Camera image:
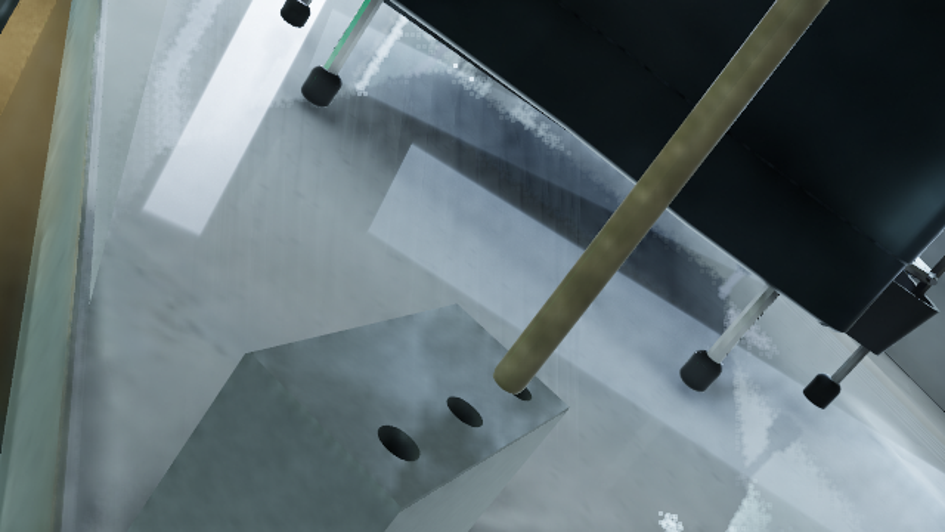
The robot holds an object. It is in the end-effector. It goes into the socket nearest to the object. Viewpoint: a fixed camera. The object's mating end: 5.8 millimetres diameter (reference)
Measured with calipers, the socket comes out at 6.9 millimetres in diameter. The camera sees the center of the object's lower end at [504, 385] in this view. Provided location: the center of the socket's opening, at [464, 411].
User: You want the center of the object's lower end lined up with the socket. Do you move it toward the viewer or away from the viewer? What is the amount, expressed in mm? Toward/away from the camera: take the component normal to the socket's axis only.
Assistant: Toward, 4.5 mm
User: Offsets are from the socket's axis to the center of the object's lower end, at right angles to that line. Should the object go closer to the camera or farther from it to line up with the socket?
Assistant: Closer
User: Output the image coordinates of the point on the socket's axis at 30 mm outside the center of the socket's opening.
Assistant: [577, 267]
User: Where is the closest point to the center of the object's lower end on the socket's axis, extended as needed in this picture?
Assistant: [485, 385]
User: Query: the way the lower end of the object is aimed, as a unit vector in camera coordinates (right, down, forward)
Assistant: [-0.56, 0.77, 0.31]
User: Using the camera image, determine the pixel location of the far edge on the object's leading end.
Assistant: [508, 380]
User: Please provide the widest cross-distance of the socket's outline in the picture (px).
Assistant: 44 px
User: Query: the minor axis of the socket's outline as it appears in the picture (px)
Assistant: 19 px
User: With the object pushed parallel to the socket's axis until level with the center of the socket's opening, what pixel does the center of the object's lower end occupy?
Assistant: [483, 411]
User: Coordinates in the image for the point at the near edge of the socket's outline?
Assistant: [458, 419]
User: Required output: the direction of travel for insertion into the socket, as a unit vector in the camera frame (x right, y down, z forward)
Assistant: [-0.56, 0.76, 0.32]
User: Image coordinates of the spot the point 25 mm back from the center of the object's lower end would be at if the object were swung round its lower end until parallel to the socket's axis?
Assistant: [597, 267]
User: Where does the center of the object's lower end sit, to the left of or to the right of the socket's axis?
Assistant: Right
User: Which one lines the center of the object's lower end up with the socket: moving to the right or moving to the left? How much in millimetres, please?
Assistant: Left, 2.4 mm
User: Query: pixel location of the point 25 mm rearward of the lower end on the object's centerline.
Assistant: [597, 266]
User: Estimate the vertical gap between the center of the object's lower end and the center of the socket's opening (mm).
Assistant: 5.9 mm
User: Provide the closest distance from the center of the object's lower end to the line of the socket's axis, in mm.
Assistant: 5.1 mm
